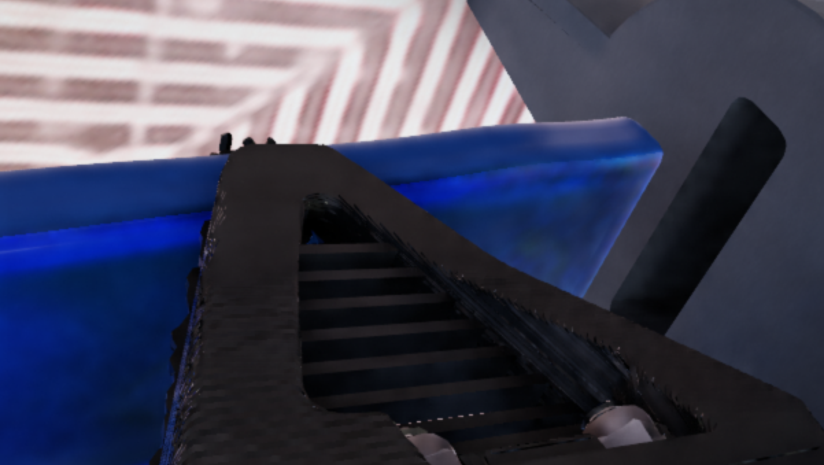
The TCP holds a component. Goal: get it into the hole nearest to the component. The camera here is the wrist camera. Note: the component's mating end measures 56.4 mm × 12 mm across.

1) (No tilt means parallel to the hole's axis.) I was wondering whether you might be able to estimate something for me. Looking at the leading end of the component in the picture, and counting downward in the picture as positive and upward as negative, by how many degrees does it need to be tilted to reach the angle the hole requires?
+7°
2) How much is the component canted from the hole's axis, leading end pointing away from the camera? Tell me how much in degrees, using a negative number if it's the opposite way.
7
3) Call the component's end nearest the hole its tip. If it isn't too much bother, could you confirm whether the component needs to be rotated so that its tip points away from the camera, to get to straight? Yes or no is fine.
No
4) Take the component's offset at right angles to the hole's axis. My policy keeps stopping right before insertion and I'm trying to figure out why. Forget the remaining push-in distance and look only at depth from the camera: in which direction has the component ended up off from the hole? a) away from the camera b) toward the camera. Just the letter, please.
a
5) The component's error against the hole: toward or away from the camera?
Away
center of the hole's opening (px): (689, 235)
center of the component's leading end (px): (590, 242)
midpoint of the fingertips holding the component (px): (237, 284)
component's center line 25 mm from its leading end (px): (493, 262)
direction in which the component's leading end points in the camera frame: [0.73, -0.14, 0.67]
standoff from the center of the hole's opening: 23.9 mm
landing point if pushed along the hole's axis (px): (679, 240)
